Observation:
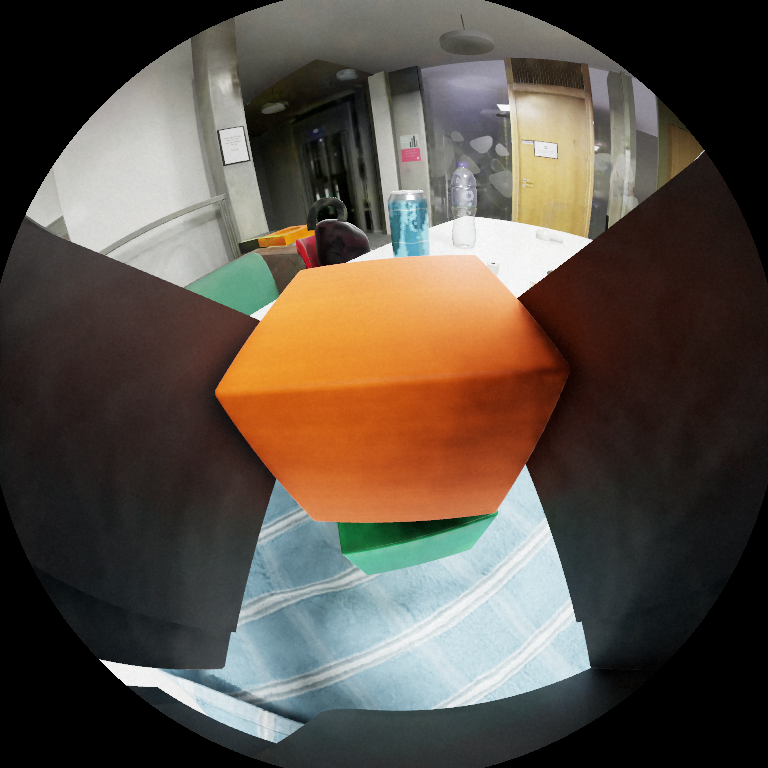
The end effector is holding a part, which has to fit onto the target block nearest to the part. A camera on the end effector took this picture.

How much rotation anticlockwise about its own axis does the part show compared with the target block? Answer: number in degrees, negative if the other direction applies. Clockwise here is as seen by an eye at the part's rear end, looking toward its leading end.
-12
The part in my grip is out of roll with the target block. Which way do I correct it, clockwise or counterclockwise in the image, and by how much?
Counterclockwise, by 12°.
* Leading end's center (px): (401, 446)
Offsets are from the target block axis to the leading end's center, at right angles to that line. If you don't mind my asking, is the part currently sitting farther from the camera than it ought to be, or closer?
farther
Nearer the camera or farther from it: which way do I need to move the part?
Nearer the camera.
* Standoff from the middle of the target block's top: 11.1 mm
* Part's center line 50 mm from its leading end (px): (386, 293)
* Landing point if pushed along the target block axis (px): (403, 464)
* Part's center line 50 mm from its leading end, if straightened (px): (385, 292)
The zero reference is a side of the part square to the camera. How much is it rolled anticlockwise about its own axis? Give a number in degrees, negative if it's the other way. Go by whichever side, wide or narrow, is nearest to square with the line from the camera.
-3
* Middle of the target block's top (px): (403, 469)
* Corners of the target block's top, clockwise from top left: (326, 429), (448, 402), (500, 513), (340, 555)
